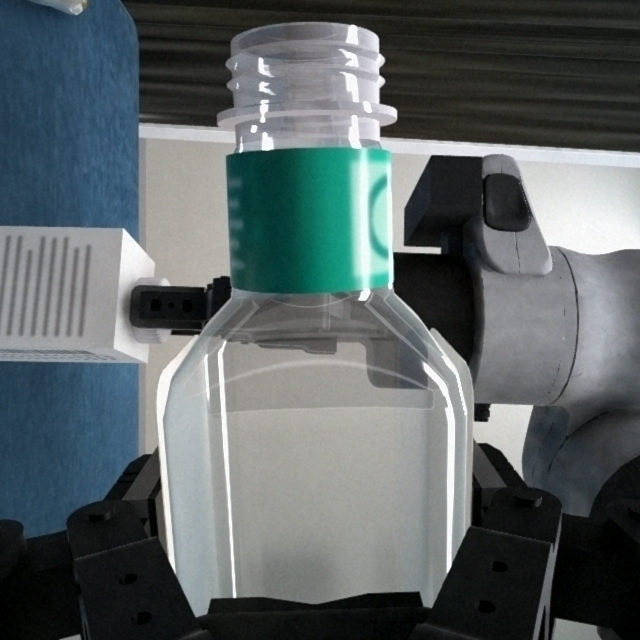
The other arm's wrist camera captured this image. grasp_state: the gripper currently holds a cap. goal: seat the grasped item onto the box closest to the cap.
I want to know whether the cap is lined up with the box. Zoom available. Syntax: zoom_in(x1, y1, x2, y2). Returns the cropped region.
zoom_in(0, 220, 310, 530)
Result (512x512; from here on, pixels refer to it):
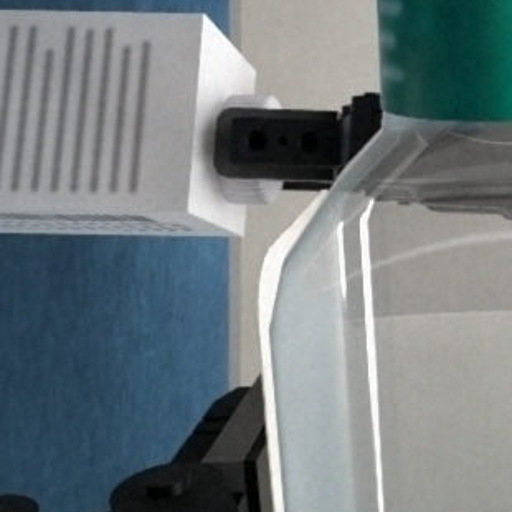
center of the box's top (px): (225, 133)
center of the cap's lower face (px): (232, 148)
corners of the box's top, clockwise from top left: (203, 13), (255, 70), (244, 237), (187, 212)
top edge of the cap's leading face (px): (233, 93)
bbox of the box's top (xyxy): [187, 13, 255, 237]
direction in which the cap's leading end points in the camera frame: [-1.00, -0.02, 0.00]
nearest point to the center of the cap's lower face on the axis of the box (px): (233, 133)
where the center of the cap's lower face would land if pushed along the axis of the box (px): (224, 148)
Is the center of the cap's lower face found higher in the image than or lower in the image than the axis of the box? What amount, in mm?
5.1 mm lower
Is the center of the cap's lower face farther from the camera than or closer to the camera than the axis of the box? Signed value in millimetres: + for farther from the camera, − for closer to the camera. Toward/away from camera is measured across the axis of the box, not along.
-0.6
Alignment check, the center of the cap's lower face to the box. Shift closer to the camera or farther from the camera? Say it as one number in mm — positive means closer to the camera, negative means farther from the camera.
-0.6
